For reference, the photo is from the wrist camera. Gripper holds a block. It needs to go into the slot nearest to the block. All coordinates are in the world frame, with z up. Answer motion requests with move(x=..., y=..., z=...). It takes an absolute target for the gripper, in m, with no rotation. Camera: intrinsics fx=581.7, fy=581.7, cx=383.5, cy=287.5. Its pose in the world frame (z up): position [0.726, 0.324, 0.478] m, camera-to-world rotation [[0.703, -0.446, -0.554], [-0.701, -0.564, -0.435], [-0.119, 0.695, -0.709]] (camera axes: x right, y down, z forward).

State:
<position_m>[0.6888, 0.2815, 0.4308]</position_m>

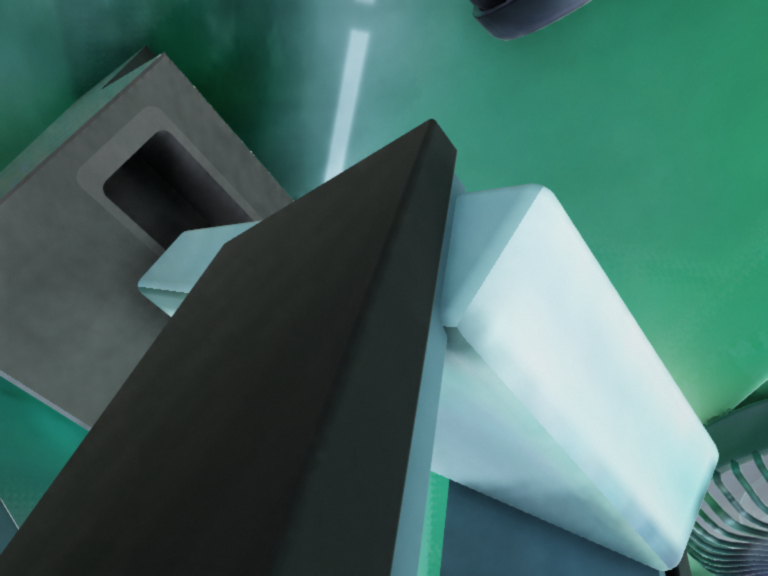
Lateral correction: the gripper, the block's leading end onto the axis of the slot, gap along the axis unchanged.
move(x=0.6979, y=0.2946, z=0.4216)
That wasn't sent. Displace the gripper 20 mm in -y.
move(x=0.6888, y=0.2615, z=0.4308)
